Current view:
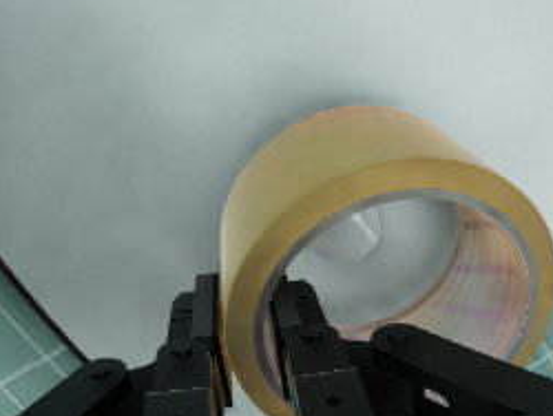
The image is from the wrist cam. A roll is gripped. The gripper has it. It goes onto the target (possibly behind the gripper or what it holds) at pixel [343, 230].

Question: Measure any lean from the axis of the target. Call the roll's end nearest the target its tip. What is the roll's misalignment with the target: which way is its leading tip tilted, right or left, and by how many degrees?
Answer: Left, 5 degrees
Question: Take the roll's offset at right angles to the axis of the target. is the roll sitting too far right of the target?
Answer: yes
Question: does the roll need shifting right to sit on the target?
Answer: no
